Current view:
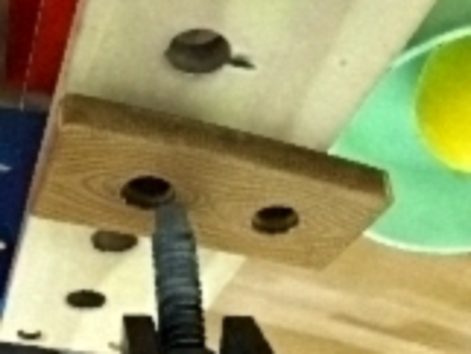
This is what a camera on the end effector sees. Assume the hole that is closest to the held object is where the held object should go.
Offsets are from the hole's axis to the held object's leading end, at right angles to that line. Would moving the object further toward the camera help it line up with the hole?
Yes
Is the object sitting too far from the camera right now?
Yes
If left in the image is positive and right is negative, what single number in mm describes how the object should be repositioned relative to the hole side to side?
+5.7 mm
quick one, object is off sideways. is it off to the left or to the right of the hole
to the right
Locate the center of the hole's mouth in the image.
[147, 193]
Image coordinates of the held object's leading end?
[170, 211]
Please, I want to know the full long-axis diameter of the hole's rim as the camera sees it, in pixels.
53 px
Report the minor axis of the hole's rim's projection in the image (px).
31 px
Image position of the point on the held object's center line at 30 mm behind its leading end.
[180, 316]
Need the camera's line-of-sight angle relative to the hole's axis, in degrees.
54°
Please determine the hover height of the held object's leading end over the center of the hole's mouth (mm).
1.9 mm
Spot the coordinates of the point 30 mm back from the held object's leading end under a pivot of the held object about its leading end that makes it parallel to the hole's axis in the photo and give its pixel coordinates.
[173, 317]
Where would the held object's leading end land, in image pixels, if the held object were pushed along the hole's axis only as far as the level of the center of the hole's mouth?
[170, 205]
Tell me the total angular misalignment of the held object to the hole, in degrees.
3°
